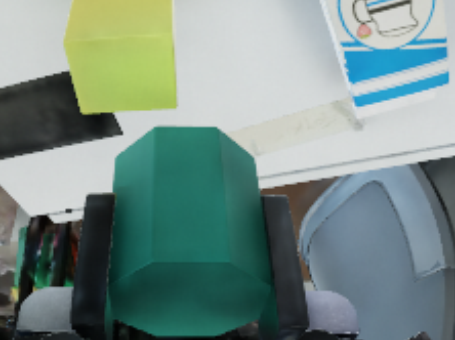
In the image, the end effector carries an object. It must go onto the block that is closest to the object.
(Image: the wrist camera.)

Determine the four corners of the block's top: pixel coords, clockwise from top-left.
(60, 41), (173, 34), (178, 110), (80, 115)
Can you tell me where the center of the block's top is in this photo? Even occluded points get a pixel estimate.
(123, 77)
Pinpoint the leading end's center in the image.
(185, 175)
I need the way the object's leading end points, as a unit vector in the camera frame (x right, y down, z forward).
[0.01, -0.78, 0.62]
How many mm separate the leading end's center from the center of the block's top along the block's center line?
23.8 mm
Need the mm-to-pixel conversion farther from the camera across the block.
2.6
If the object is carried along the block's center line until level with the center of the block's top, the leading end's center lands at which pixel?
(183, 112)
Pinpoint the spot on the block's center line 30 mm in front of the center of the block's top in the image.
(117, 161)
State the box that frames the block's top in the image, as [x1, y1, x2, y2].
[60, 34, 178, 115]
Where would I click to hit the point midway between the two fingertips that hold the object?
(186, 210)
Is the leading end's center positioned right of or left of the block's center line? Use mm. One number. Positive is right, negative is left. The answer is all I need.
17.7
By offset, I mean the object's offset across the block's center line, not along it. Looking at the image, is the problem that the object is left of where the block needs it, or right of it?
It's right of it.
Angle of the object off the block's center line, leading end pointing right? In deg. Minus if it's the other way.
0
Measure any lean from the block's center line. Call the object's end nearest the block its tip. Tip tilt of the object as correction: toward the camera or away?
As correction, the tip should be tilted 5° toward the camera.
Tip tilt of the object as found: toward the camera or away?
As found, the tip is tilted 5° away from the camera.
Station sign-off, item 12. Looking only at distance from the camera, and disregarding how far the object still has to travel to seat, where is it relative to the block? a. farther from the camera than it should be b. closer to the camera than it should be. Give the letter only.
a
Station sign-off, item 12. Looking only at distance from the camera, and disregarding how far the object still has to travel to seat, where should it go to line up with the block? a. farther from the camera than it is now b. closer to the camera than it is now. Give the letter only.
b
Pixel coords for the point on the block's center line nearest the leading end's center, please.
(118, 142)
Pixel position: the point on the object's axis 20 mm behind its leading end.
(187, 235)
